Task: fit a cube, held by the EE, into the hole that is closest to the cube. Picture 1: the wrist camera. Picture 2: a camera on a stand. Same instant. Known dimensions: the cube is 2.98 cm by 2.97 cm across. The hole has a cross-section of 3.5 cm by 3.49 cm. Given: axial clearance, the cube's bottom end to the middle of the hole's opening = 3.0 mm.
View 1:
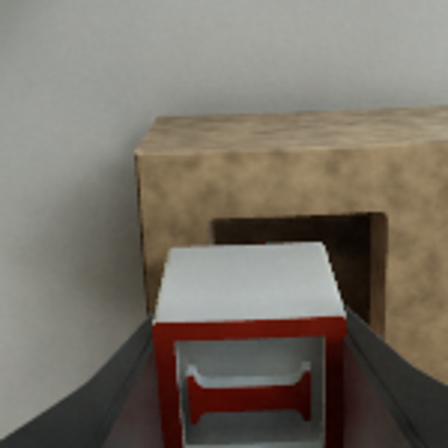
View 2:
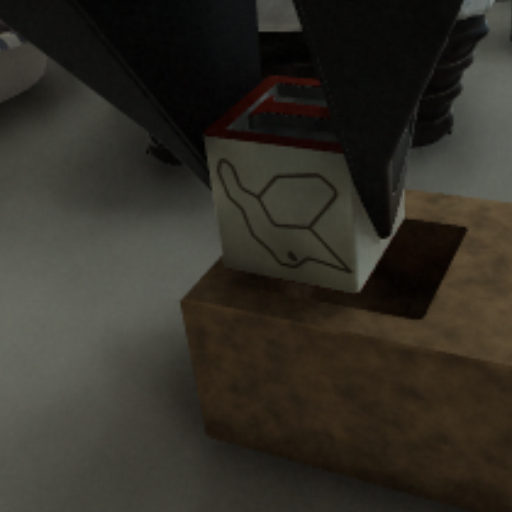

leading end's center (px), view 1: (248, 313)
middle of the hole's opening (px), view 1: (299, 297)
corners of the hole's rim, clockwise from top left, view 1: (207, 218), (387, 211), (383, 366), (215, 374)
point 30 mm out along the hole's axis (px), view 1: (313, 373)
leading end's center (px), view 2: (317, 241)
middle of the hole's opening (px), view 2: (366, 256)
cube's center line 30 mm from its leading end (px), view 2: (305, 112)
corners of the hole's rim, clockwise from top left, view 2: (321, 206), (469, 227), (422, 321), (254, 289)
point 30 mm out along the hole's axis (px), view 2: (358, 126)
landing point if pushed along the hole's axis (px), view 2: (318, 253)
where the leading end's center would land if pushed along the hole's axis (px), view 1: (248, 307)
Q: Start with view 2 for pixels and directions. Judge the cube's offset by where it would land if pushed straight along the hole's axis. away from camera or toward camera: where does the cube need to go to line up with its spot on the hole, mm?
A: toward camera, 2.7 mm
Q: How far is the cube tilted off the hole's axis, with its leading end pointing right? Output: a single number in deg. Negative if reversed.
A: -0.1
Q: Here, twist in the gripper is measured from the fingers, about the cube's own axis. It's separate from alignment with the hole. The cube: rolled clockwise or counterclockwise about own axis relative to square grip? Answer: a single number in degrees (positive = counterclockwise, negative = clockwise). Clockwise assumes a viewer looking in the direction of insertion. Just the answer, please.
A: -1.0
